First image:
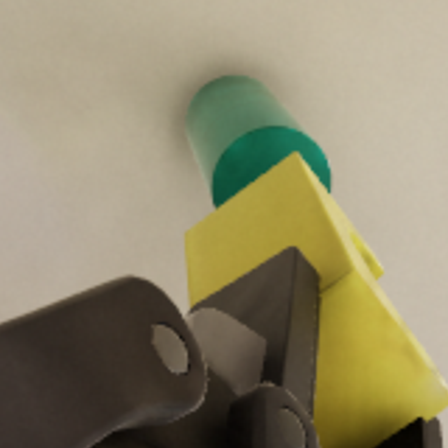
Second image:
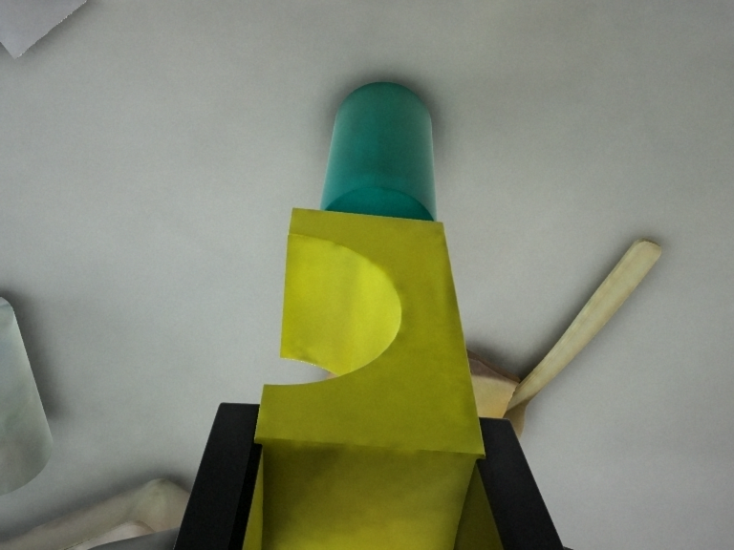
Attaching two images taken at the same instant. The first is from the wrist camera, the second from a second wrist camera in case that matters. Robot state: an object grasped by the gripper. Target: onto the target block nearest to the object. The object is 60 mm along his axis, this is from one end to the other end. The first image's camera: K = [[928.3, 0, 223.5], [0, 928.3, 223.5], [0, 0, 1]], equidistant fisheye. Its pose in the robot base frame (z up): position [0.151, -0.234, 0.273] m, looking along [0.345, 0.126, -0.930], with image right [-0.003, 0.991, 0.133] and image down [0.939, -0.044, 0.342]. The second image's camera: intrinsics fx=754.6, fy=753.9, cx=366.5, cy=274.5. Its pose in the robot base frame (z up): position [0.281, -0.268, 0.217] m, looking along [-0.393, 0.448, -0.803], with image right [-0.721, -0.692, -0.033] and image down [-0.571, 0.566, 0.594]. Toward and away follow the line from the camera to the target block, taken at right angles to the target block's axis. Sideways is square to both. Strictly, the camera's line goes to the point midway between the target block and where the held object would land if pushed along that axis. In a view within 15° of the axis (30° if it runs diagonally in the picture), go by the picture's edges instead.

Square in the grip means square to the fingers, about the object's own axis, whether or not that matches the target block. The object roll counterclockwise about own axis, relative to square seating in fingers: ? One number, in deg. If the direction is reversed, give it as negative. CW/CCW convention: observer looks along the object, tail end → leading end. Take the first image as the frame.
-1
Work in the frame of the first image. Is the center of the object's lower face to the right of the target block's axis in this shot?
no
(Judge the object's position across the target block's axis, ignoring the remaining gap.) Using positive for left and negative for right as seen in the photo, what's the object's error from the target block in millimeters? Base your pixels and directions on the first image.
+4.7 mm
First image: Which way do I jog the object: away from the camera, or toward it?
toward
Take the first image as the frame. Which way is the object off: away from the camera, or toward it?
away
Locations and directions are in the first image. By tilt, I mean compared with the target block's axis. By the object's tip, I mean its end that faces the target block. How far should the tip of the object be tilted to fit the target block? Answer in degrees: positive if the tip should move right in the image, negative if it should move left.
-4°
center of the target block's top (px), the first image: (272, 186)
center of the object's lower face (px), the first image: (280, 244)
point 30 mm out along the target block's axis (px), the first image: (300, 232)
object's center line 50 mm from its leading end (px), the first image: (318, 360)
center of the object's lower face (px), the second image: (360, 276)
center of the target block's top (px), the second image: (376, 242)
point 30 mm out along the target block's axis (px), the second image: (372, 327)
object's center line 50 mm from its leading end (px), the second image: (359, 465)
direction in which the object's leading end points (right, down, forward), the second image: [0.00, -0.55, 0.83]
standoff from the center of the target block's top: 21.1 mm
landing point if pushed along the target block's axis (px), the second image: (364, 221)
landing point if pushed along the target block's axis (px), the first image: (263, 211)
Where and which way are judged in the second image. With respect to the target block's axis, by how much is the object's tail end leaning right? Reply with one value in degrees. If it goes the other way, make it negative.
+2
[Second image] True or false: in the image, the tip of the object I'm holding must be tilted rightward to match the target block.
True
